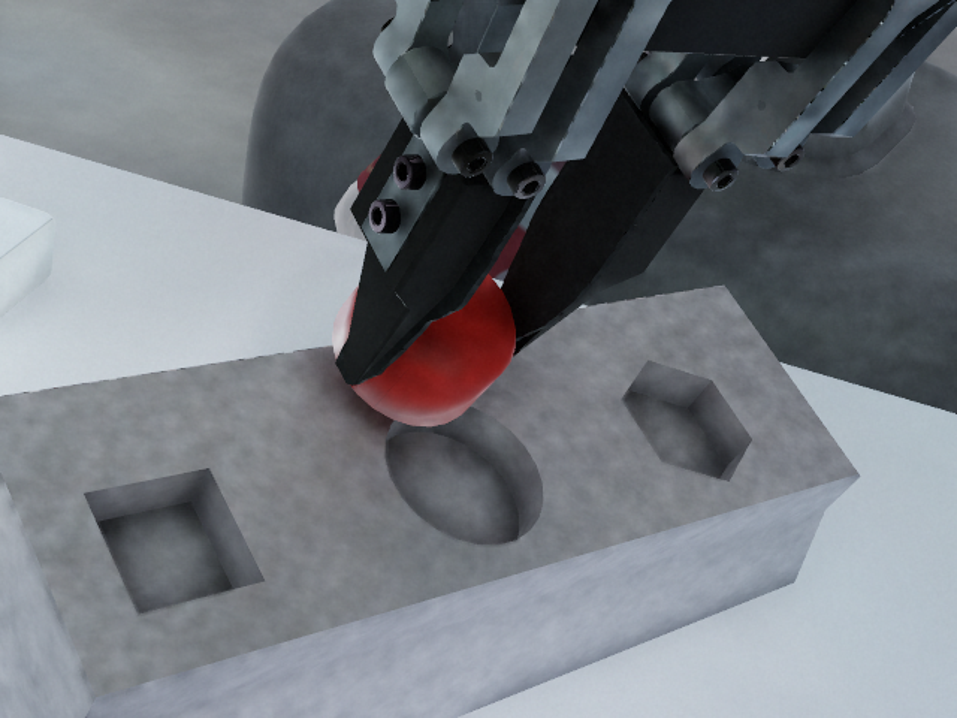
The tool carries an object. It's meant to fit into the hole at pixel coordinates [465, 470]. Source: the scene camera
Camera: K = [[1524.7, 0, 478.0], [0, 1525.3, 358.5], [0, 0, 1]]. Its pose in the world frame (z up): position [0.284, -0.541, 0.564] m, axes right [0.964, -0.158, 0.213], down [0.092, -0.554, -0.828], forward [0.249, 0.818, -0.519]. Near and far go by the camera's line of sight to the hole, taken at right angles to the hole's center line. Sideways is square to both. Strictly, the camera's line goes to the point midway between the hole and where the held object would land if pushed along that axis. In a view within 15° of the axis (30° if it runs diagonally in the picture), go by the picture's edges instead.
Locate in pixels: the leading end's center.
[406, 355]

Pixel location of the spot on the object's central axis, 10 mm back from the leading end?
[430, 328]

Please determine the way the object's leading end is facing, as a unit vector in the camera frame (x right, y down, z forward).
[-0.48, 0.51, 0.71]

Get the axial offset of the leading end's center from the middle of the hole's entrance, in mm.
6 mm

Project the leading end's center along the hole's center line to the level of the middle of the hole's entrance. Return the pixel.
[393, 375]

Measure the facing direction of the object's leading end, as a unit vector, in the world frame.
[-0.24, 0.38, -0.89]

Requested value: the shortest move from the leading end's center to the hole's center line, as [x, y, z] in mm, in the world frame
[13.4, -18.4, -7.9]

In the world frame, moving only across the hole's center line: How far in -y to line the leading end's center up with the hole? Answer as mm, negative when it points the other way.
18

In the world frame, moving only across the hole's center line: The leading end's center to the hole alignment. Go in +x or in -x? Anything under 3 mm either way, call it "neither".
+x

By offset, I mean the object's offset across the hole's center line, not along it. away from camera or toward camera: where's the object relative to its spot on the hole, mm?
away from camera, 10 mm

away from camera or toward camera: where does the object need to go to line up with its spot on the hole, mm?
toward camera, 10 mm

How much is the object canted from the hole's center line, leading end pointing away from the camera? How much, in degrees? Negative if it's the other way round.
5

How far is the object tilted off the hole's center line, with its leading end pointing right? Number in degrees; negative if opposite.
-6

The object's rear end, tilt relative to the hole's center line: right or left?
right

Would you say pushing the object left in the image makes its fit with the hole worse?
Yes
